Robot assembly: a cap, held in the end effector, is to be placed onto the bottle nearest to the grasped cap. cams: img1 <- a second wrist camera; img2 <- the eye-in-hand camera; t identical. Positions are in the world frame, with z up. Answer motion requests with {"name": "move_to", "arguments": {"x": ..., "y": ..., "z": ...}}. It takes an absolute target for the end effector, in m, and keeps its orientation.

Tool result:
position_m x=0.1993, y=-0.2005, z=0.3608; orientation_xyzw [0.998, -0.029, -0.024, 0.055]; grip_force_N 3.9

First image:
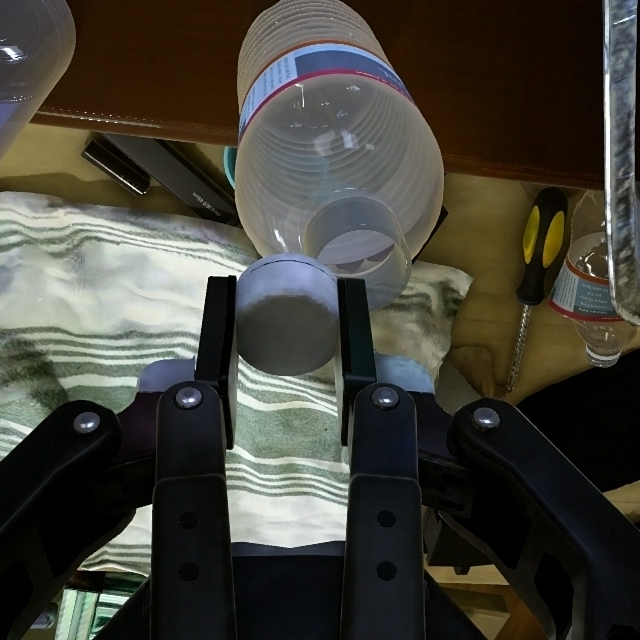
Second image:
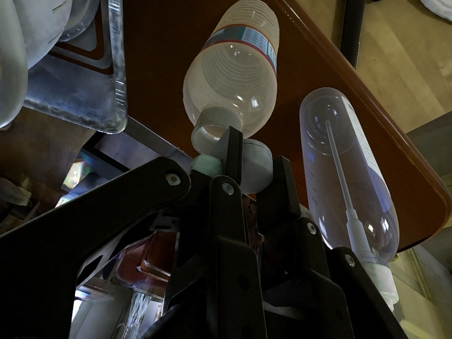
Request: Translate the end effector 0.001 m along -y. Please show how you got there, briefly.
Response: Now at x=0.1993, y=-0.2005, z=0.3608
Move by x=0.0000, y=-0.0010, z=0.0000
x: 0.1993 + 0.0000 = 0.1993
y: -0.2005 - 0.0010 = -0.2015
z: 0.3608 + 0.0000 = 0.3608
=> {"name": "move_to", "arguments": {"x": 0.1993, "y": -0.2015, "z": 0.3608}}
